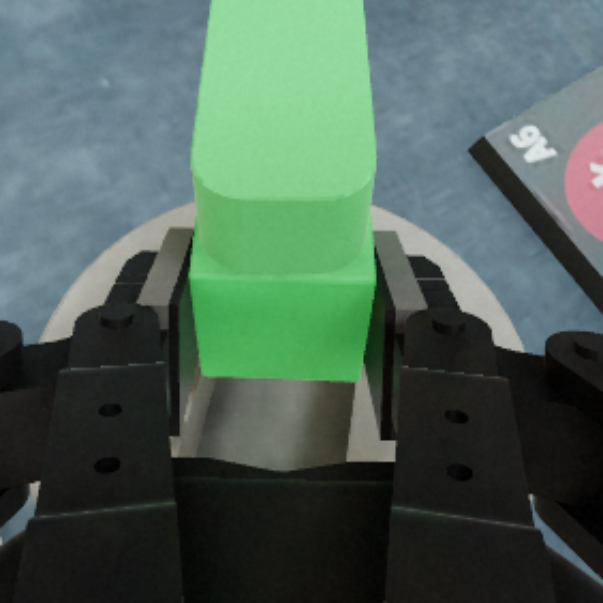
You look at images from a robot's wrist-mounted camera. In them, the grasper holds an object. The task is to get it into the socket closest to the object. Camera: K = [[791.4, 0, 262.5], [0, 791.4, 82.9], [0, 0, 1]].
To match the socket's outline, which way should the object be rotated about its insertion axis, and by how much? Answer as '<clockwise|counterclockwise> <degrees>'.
clockwise 9.2

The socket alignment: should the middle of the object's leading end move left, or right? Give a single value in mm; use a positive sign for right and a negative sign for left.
-0.4

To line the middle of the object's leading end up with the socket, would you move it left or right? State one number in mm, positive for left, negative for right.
0.4

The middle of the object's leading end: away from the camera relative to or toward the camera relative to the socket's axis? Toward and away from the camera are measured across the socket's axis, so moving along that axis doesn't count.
away

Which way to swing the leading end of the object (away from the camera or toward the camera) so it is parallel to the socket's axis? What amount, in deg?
toward, 4.9°

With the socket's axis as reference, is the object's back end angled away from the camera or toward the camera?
toward
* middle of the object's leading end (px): (283, 245)
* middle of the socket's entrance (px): (280, 370)
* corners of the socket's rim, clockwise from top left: (236, 246), (370, 267), (338, 537), (164, 501)
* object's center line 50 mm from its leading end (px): (288, 85)
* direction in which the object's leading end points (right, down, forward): [0.00, 0.72, 0.69]
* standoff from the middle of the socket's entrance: 29.0 mm
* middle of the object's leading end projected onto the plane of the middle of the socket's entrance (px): (282, 322)
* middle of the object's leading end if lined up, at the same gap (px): (281, 294)
